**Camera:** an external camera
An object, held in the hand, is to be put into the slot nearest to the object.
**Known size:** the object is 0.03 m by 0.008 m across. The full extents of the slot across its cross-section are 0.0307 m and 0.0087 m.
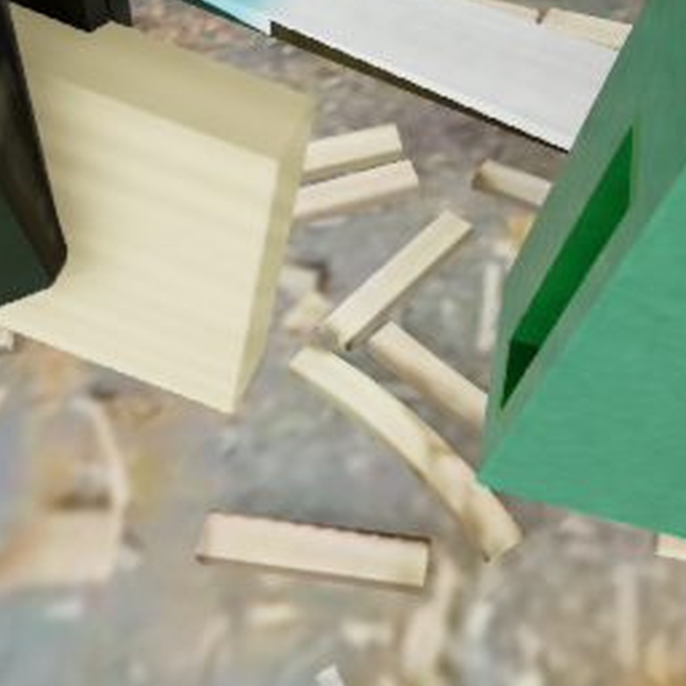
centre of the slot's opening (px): (558, 285)
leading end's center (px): (270, 276)
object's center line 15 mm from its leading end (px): (94, 209)
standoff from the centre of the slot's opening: 23.5 mm
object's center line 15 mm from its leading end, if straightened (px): (85, 226)
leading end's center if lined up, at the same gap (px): (291, 213)
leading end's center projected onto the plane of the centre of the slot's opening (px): (553, 351)
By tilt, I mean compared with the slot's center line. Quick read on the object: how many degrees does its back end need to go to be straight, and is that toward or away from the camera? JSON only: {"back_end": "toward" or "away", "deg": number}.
{"back_end": "toward", "deg": 3.4}
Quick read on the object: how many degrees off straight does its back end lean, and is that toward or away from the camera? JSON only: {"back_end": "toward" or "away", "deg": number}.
{"back_end": "away", "deg": 3.4}
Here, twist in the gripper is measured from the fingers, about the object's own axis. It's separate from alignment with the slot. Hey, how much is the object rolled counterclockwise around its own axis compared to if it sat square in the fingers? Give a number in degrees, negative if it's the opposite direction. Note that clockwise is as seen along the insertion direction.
7.5
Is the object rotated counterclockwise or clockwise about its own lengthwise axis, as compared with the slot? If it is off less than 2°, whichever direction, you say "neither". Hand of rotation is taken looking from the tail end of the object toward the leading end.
counterclockwise
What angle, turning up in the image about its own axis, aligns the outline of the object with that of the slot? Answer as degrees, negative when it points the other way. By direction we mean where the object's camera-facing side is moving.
-6.5
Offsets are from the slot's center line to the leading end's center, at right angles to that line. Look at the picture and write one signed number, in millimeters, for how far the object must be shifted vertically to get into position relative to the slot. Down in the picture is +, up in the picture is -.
-5.4 mm
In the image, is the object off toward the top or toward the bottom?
Bottom
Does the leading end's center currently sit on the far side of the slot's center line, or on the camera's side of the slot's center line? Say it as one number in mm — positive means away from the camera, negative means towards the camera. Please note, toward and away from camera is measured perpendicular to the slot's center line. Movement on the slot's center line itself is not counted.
-4.9
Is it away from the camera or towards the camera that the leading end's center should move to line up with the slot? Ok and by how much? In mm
away, 4.9 mm
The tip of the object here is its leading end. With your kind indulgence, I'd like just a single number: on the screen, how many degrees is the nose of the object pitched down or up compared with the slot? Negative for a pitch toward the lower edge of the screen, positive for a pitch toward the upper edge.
-5.7°
